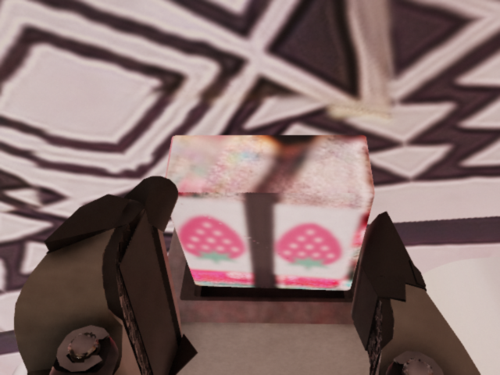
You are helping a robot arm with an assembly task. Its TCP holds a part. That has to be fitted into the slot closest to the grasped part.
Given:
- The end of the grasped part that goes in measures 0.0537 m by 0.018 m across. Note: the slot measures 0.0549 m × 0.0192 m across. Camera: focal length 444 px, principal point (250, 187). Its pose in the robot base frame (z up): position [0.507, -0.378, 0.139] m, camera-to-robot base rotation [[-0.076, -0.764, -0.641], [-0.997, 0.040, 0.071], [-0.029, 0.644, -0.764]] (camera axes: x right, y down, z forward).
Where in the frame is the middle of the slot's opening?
(272, 275)
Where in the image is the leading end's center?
(272, 264)
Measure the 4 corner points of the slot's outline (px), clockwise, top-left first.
(200, 254), (345, 255), (353, 298), (193, 296)
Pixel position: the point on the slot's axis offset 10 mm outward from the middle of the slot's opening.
(273, 256)
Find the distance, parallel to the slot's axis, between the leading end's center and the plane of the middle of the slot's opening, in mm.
5.6 mm
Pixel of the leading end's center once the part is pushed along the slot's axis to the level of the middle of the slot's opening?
(272, 274)
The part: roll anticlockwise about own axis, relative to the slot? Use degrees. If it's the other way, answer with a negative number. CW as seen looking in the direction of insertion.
-0.2
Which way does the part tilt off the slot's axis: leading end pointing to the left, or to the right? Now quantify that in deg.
2.4° left
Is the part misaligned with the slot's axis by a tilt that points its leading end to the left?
Yes
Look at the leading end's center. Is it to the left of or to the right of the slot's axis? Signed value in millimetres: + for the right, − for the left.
-0.2
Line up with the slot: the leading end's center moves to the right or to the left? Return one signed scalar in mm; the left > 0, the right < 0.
-0.2
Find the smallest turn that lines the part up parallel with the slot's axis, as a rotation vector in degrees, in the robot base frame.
[1, 15, 2]
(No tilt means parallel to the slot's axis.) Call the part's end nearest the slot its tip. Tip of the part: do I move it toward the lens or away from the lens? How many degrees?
Toward the lens, 15.0°
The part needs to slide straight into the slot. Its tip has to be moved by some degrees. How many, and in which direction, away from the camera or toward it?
15.0 degrees, toward the camera.
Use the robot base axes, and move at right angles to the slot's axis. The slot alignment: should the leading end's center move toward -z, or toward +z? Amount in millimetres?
0.2 mm +z
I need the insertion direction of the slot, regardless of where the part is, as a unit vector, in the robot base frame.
[-1.00, 0.06, 0.00]
